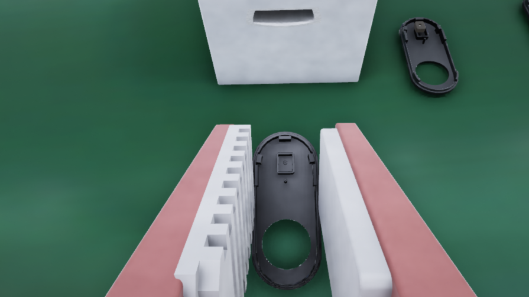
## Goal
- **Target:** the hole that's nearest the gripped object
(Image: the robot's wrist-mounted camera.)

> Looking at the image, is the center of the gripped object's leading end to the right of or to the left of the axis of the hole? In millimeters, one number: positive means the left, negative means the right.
+0.2
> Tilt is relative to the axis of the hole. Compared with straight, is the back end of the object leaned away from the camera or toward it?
Away from the camera
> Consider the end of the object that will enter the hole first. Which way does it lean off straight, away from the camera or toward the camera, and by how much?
Toward the camera, 17.9°
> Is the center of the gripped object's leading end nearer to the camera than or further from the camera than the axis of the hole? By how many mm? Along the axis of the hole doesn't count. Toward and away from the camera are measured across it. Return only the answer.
3.3 mm further
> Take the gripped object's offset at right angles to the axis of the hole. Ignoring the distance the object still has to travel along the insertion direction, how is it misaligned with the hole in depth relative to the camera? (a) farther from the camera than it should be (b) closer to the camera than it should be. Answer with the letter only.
a
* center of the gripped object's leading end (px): (284, 131)
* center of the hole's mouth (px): (283, 18)
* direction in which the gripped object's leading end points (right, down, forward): [-0.01, -0.97, 0.23]
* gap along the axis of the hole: 32.7 mm
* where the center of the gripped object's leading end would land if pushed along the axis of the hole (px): (283, 28)
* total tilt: 17.9°
